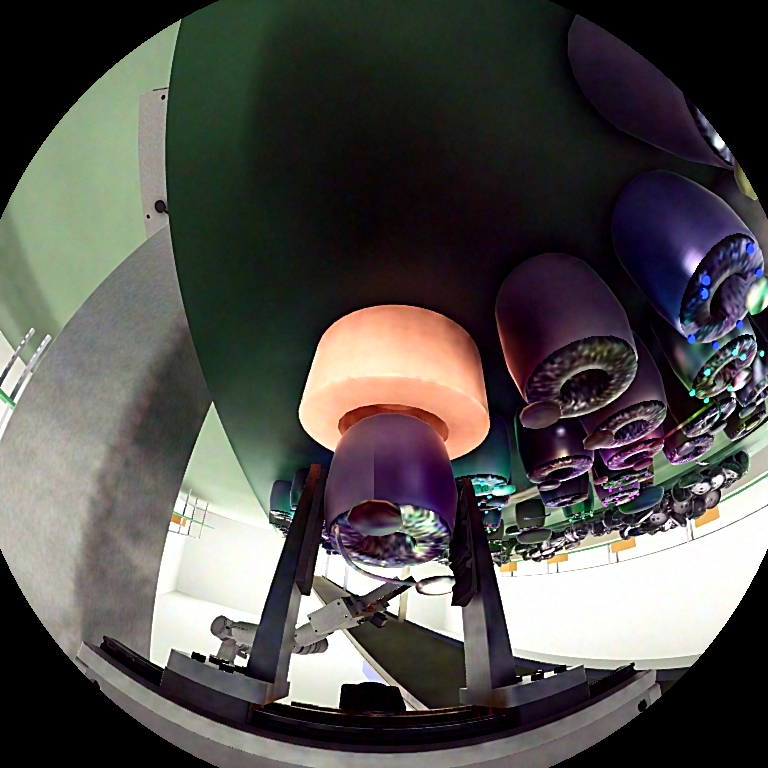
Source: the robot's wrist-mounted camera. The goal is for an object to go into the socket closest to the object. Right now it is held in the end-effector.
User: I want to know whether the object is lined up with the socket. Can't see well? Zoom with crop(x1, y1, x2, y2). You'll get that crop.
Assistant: crop(250, 350, 520, 620)
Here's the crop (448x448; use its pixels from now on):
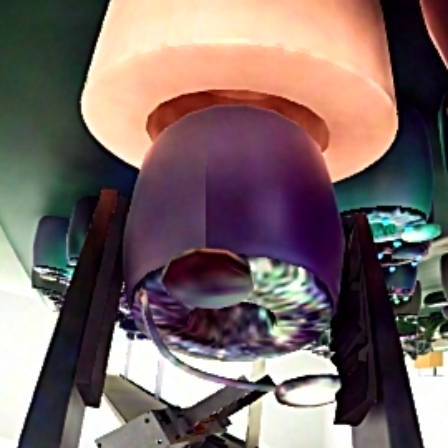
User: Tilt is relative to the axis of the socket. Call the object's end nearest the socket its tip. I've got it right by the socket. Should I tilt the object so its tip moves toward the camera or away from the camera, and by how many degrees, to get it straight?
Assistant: Tip toward the camera, 24.4°
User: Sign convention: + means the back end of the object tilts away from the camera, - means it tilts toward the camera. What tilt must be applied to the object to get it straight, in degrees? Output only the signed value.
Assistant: +24.4
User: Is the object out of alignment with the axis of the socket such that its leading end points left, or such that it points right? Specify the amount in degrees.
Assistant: Left, 2.4°
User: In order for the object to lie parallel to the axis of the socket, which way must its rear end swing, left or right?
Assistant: Left
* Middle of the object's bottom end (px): (234, 173)
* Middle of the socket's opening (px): (237, 139)
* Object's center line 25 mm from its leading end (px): (233, 244)
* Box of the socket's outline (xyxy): [145, 89, 330, 174]
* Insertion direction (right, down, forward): [0.09, -0.80, 0.59]
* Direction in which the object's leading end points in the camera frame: [0.03, -0.49, 0.87]
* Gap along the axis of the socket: 11 mm
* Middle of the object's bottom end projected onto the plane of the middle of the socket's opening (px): (237, 140)
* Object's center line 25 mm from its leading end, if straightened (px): (227, 262)
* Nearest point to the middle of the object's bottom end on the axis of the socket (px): (234, 173)
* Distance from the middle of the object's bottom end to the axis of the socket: 1 mm
